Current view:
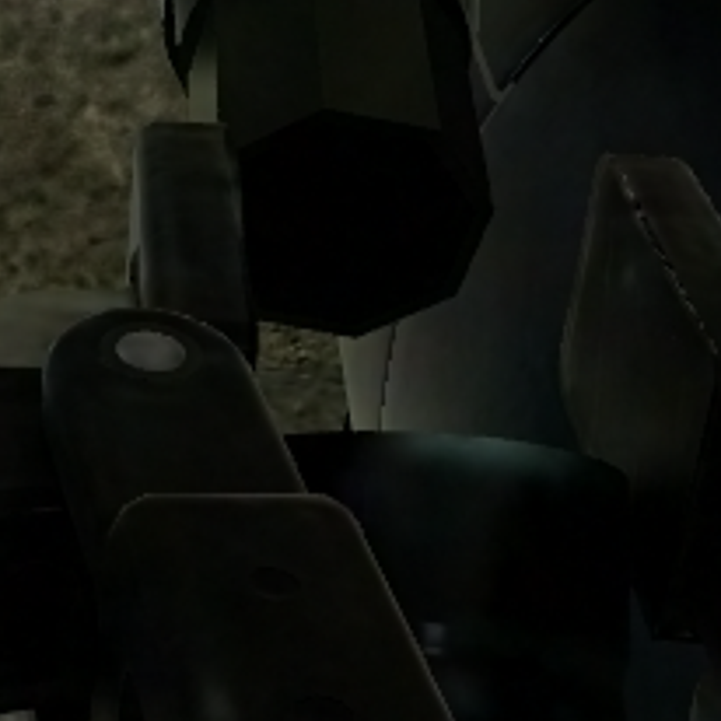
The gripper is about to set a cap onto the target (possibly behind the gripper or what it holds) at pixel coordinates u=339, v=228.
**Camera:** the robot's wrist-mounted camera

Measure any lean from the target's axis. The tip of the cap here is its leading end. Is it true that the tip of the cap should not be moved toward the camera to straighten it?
Yes
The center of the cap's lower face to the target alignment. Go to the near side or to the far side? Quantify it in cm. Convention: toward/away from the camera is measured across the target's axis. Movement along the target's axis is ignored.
0.16 cm to the far side
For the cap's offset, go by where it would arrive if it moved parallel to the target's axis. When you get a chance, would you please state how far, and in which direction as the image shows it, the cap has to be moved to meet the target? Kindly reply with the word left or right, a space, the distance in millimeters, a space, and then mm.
left 3.5 mm
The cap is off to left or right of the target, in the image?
Right
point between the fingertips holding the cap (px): (396, 242)
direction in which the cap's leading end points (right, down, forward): [0.08, -0.95, 0.30]
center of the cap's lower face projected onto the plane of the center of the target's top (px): (379, 209)
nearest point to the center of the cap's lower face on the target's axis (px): (365, 495)
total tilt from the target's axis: 32.8°
